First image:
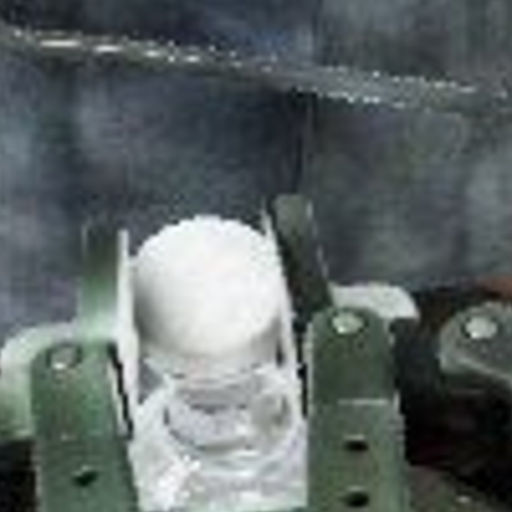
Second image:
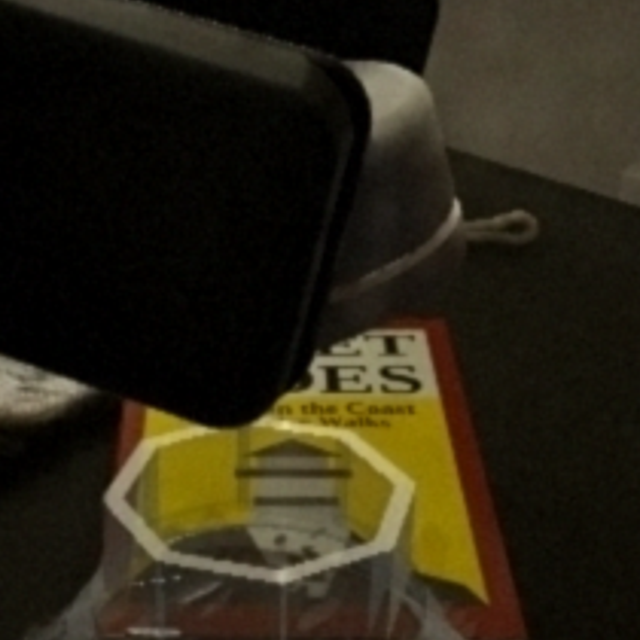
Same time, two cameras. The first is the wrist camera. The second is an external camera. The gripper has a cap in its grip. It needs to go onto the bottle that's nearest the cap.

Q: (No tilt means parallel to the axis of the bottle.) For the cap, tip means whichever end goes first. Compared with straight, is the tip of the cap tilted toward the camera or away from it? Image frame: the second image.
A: The tip is tilted 4° toward the camera.
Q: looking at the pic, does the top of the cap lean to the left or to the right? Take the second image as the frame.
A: left
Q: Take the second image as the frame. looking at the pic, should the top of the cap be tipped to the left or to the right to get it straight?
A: right
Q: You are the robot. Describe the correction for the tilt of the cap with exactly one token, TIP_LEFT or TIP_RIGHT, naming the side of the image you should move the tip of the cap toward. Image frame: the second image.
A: TIP_LEFT
